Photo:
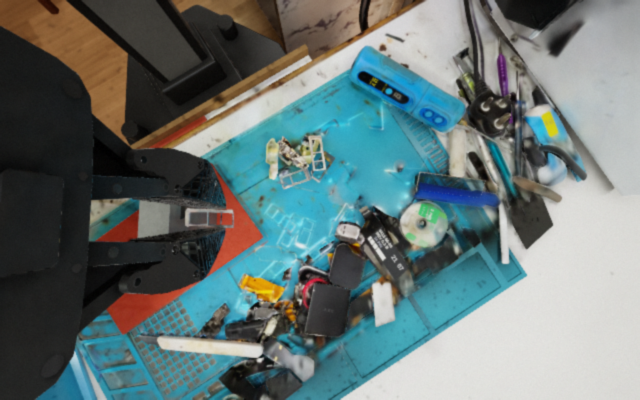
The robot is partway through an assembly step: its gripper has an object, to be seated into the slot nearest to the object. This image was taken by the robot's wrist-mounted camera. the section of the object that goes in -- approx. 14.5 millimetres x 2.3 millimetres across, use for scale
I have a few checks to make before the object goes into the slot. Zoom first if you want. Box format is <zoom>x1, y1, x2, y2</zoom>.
<zoom>140, 160, 260, 280</zoom>
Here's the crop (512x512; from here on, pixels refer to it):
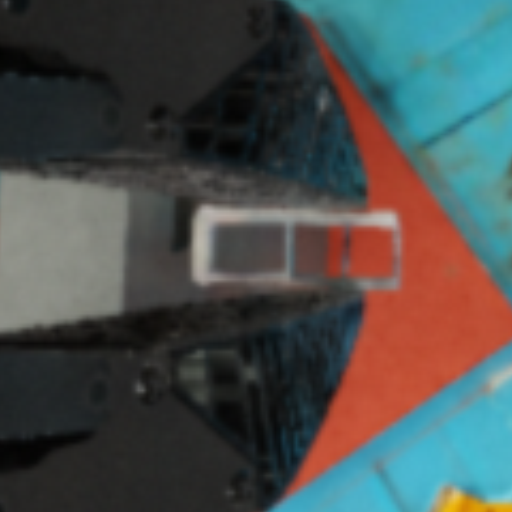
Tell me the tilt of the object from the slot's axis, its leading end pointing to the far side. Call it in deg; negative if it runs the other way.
-4
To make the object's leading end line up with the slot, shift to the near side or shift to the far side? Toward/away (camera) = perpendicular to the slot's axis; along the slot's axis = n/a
Far side
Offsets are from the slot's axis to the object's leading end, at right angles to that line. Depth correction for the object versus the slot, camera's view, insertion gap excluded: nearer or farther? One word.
farther
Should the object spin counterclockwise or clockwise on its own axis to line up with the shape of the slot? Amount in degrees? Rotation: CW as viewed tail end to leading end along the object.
Clockwise, 2°
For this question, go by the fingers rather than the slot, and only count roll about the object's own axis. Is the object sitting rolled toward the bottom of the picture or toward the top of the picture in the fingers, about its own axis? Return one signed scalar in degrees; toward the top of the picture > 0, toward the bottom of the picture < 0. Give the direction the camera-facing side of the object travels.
-4
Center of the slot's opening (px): (184, 203)
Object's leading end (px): (194, 244)
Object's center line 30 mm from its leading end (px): (363, 250)
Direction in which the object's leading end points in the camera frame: [-1.00, -0.04, -0.07]
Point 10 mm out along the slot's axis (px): (236, 205)
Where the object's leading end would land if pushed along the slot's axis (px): (153, 242)
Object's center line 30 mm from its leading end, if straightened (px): (359, 250)
